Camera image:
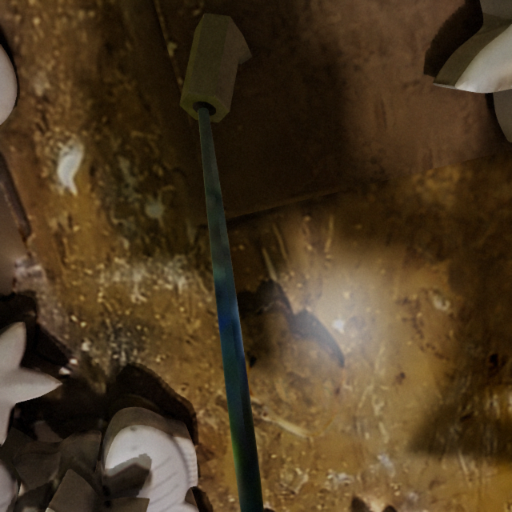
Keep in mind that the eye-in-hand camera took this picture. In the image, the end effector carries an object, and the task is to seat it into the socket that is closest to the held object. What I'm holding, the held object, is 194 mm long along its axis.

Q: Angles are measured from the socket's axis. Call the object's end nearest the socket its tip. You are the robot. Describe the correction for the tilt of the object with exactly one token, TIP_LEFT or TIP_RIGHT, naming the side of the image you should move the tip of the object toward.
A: TIP_RIGHT
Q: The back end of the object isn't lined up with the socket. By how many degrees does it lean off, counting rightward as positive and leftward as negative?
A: +16°
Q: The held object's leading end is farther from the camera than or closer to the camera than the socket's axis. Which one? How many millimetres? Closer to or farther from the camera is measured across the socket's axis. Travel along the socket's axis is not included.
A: 2.1 mm closer
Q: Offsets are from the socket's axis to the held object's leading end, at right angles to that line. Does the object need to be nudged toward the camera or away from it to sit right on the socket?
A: Away from it
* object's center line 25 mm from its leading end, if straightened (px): (189, 180)
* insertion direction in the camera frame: [0.14, -0.97, 0.21]
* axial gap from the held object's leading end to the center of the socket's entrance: 2.1 mm
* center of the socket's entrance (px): (204, 108)
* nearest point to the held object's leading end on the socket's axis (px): (203, 114)
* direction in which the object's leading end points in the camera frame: [-0.14, -0.98, 0.16]
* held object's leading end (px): (203, 110)
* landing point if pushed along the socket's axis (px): (204, 105)
